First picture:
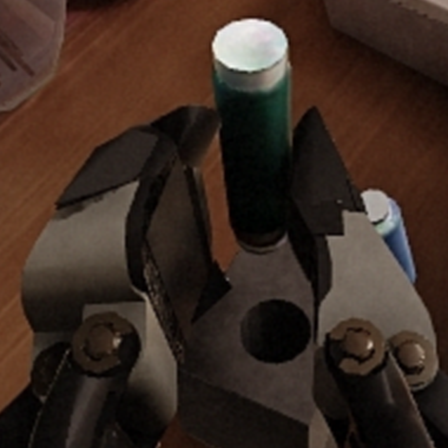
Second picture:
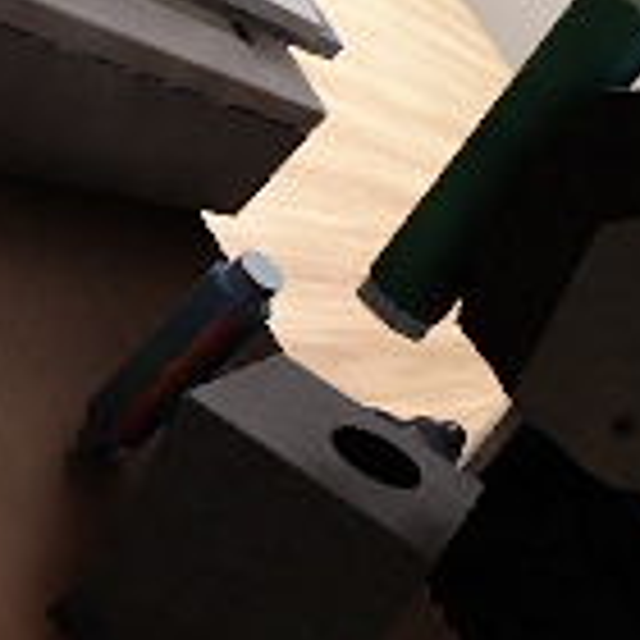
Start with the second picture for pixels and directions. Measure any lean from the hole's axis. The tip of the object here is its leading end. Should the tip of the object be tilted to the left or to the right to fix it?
The tip should be tilted to the right.
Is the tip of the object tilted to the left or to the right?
The tip is tilted to the left.
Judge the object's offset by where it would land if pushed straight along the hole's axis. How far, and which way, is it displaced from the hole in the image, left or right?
11.0 mm left
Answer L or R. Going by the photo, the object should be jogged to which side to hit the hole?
R
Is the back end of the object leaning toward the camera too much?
No
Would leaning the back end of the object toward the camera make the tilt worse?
No
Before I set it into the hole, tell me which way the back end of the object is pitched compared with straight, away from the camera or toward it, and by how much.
Away from the camera by 2.5°
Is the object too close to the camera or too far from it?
Too close
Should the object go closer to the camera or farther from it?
Farther
